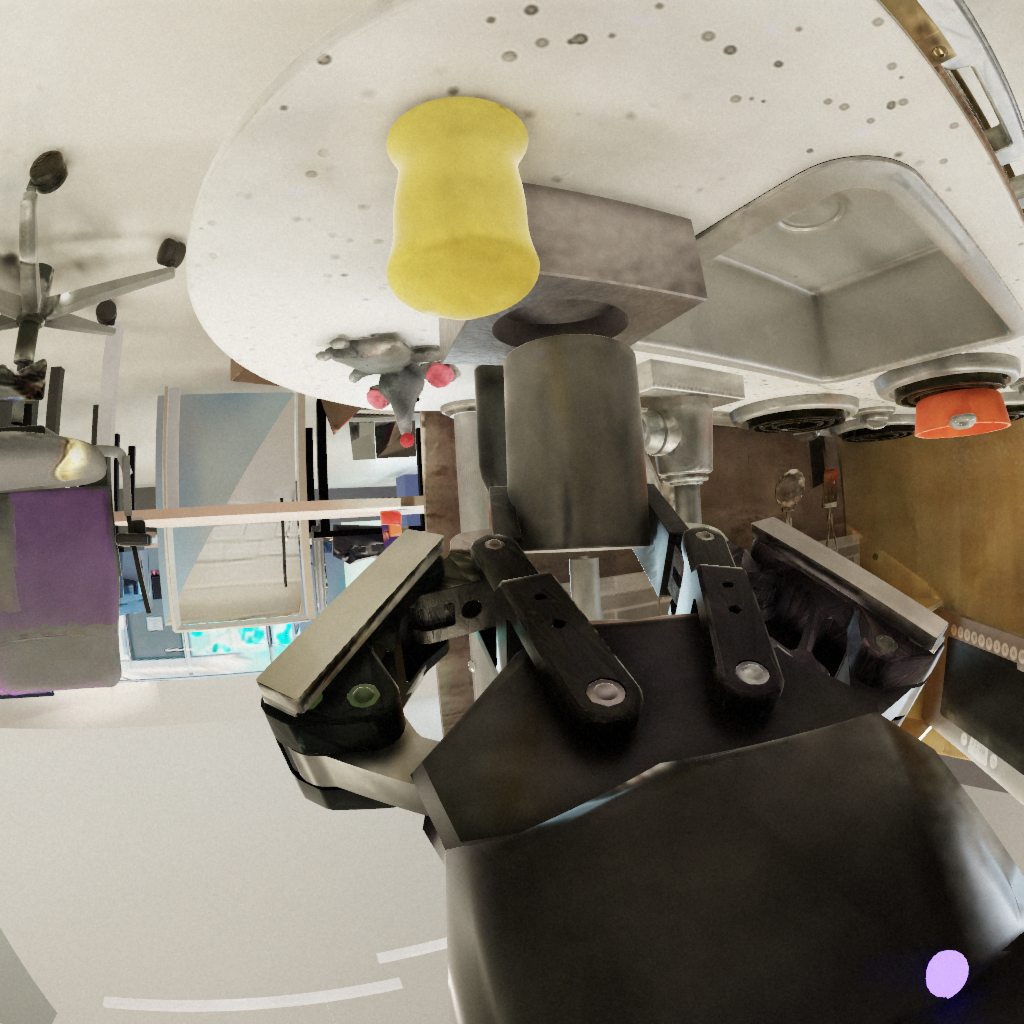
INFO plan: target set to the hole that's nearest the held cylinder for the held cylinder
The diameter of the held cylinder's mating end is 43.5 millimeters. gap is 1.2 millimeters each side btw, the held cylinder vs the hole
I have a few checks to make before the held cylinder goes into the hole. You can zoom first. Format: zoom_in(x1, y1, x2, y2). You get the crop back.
zoom_in(330, 220, 780, 670)
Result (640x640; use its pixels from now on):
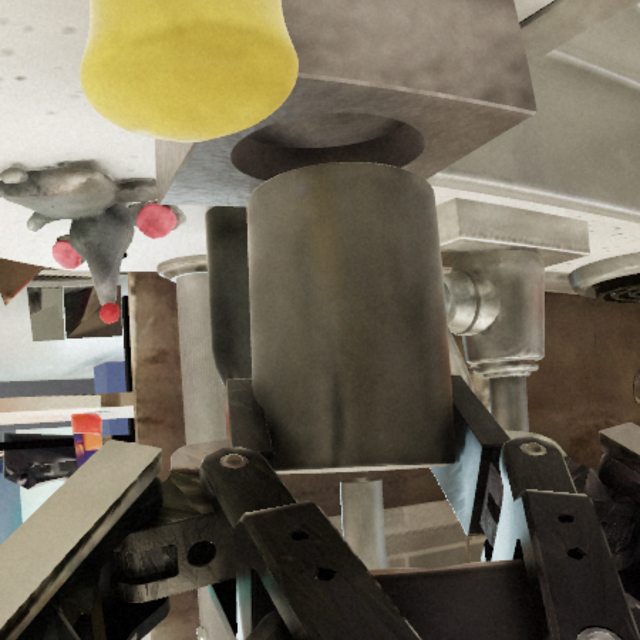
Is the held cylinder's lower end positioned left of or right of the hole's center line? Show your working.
Leading end at [340, 200], hole at [328, 153]
Gap along the axis ≈ 12.1 mm
Pushed straight in, it lands at [336, 152]
Its miss has a component of 8.0 px right
Scale that way ≈ 4.25 px/mm
Offset = 8.0 / 4.25 = 1.9 mm
Final answer: Right
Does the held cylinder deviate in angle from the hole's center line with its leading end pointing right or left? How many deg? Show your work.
Leading end at [340, 200]
50 mm back along its center line: [354, 416]
If it were straight, that would be at [358, 416]
The difference has a component of 4.2 px left
At about 4.53 px/mm, that's 4.2 / 4.53 = 0.9 mm
Its rear end leans asin(0.9 / 50) = 1° that way, so its leading end points right
Final answer: 1° right
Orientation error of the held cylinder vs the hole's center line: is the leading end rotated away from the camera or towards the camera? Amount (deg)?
5° away
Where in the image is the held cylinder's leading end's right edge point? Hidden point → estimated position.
[434, 195]
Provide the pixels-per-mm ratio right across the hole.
4.3
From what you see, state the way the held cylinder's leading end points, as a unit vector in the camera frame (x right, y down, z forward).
[-0.04, -0.99, 0.10]
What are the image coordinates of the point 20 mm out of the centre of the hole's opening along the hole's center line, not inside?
[335, 233]
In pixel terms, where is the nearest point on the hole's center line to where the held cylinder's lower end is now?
[332, 201]
